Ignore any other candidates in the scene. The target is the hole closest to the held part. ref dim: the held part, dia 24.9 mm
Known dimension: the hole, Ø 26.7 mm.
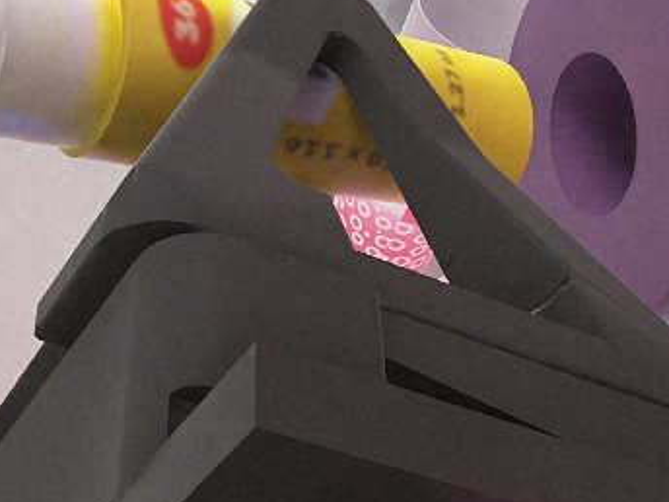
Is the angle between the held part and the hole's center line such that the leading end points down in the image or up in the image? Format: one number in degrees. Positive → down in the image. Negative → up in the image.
10
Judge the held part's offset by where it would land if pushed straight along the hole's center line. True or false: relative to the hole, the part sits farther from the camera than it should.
True
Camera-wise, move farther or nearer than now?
Nearer
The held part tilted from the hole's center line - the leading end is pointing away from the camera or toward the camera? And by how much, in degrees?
Away, 16 degrees
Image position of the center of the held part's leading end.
[481, 136]
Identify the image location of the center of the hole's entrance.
[590, 134]
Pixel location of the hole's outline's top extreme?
[587, 51]
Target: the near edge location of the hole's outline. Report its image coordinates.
[637, 133]
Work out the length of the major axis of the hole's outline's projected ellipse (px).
165 px
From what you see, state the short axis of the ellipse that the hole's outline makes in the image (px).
87 px
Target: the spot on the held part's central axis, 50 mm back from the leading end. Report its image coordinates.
[205, 83]
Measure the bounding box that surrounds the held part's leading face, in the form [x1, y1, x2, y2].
[430, 58, 536, 214]
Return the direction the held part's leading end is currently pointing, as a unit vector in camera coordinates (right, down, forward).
[0.81, 0.14, 0.56]
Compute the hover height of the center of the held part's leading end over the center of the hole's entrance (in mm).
18 mm
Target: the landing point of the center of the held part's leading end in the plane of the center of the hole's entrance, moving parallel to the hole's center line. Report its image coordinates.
[583, 132]
